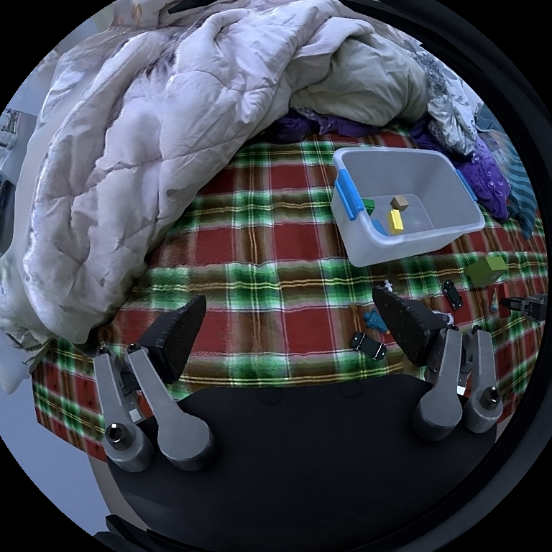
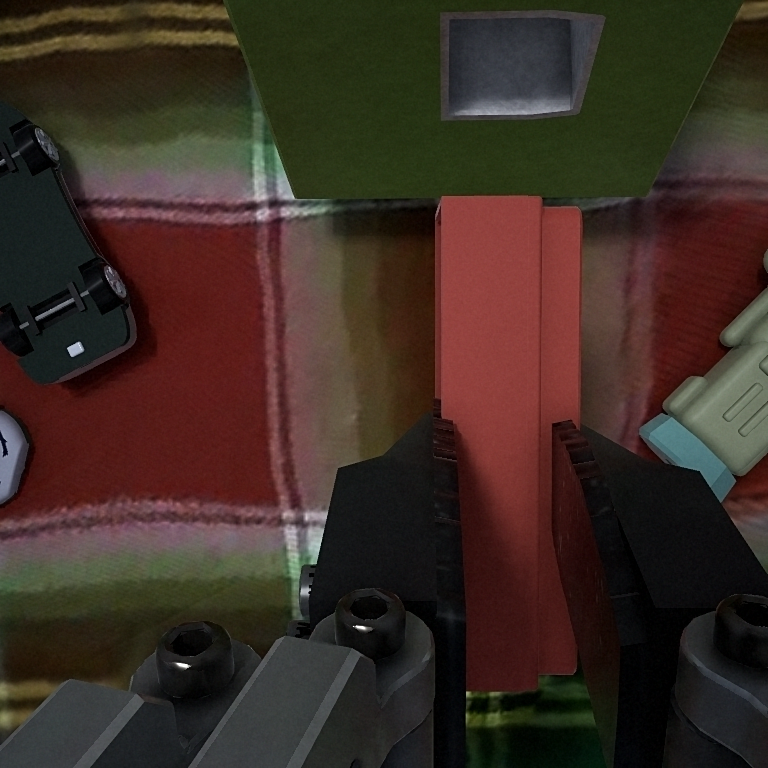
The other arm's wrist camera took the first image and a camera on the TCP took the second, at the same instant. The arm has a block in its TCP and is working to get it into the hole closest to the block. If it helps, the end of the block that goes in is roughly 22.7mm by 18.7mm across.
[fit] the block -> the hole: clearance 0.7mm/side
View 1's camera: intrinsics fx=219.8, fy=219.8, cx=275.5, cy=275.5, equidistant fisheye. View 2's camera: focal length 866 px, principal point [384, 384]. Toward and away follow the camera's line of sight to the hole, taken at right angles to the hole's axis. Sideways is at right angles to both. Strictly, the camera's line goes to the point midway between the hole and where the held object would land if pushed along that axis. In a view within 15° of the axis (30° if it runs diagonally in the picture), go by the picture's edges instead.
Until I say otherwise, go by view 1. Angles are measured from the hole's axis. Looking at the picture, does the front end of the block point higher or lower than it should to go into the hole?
higher
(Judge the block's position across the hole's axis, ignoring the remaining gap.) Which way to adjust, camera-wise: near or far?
Far.
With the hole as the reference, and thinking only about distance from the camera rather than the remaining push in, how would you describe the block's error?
Closer to the camera than the target
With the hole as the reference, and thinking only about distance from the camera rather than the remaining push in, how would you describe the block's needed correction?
Further from the camera
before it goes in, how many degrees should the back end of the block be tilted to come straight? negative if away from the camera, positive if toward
+10°
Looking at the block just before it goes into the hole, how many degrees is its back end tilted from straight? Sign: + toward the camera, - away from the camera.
-10°
